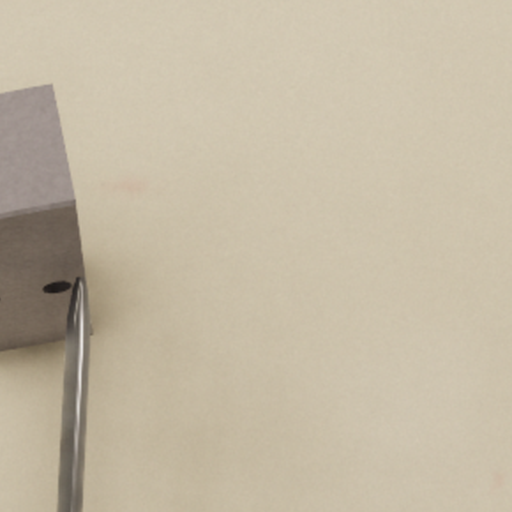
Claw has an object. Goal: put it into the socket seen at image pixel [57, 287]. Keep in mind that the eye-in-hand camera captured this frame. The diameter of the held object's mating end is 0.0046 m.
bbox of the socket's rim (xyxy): [42, 281, 71, 293]
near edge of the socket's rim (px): (55, 281)
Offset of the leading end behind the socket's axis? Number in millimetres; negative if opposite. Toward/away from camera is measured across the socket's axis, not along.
-8.8
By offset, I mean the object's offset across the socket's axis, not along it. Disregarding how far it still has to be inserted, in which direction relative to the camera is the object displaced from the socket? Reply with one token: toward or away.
toward
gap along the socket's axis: 2.5 mm
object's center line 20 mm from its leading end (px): (75, 384)
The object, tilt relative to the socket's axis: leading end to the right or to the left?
right
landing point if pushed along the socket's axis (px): (78, 265)
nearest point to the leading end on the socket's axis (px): (59, 299)
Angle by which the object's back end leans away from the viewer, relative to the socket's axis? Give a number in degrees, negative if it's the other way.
+6
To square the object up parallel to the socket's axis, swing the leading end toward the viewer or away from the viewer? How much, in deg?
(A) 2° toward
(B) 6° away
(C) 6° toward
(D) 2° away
B
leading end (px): (80, 277)
